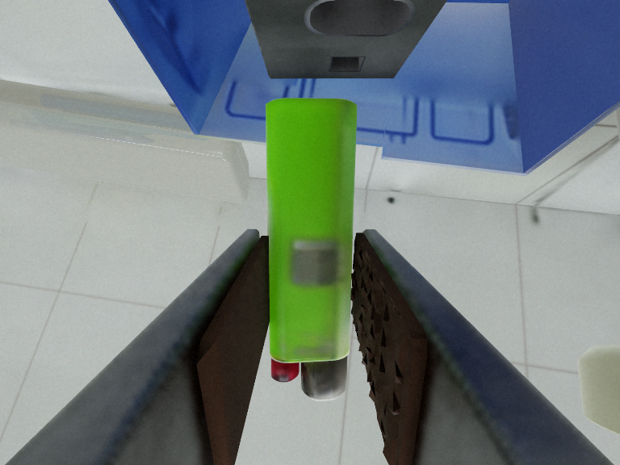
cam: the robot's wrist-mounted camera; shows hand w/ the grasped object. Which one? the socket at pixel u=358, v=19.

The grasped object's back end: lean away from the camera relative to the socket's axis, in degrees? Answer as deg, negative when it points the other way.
0
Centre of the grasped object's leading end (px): [311, 102]
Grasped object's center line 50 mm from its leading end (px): [311, 279]
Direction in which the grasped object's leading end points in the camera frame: [0.00, -0.99, -0.11]
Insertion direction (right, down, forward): [0.00, -0.99, -0.10]
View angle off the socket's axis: 60°
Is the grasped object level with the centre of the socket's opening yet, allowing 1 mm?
No
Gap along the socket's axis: 21.5 mm
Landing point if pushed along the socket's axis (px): [311, 18]
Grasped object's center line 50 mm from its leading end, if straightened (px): [311, 279]
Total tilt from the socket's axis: 0°
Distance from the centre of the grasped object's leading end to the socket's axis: 12.8 mm
